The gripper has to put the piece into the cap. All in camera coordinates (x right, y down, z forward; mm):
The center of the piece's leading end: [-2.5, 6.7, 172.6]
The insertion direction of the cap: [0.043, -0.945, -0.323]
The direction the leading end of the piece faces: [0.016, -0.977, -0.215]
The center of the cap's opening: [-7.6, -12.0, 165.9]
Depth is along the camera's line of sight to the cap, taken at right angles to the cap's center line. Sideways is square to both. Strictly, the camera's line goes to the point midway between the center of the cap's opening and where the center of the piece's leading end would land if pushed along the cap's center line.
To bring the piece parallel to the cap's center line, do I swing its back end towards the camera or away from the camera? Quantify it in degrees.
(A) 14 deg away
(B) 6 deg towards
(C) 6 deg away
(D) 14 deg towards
C
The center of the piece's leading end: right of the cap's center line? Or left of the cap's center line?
right
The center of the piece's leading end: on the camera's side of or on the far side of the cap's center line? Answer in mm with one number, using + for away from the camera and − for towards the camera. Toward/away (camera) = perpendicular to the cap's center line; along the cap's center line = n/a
0.2
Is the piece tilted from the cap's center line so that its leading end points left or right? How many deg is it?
1 deg left
